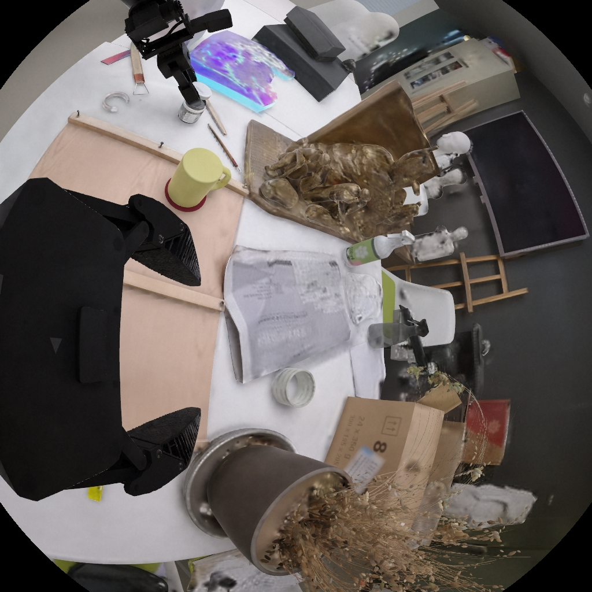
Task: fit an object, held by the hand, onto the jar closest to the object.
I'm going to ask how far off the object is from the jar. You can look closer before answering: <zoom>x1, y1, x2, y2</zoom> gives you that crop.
<zoom>150, 50, 250, 150</zoom>
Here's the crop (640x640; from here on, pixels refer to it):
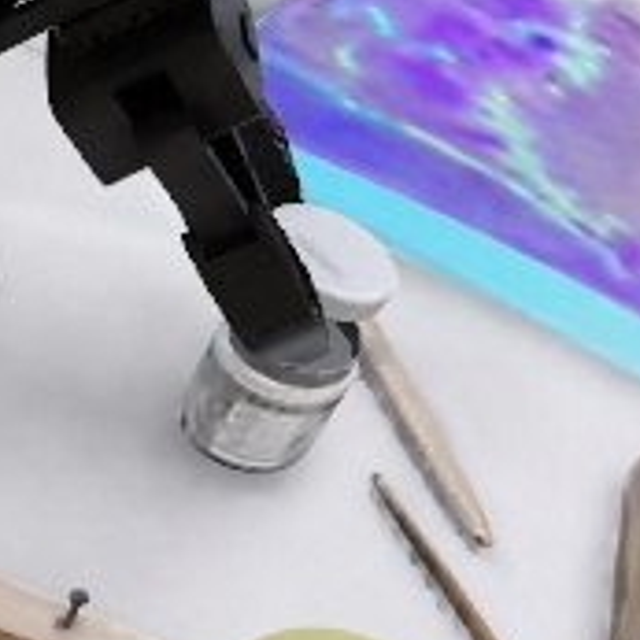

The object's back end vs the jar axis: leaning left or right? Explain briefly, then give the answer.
Bottom at (317, 270)
10 mm back along its center line: (332, 252)
If it were straight, that would be at (329, 251)
The difference has a component of 3.1 px right
At about 2.55 px/mm, that's 3.1 / 2.55 = 1.2 mm
Its back end leans asin(1.2 / 10) = 7° that way, so its bottom points left
=> right

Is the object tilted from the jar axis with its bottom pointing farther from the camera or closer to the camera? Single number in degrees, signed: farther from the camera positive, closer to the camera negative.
-4

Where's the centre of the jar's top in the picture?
(300, 329)

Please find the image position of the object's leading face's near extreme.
(296, 305)

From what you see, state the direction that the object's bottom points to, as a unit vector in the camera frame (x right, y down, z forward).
[-0.75, 0.20, 0.63]

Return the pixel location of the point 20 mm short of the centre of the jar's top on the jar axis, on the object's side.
(323, 291)

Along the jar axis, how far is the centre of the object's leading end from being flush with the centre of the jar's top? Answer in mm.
13.4 mm

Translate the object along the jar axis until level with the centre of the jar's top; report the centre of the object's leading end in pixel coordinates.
(302, 295)
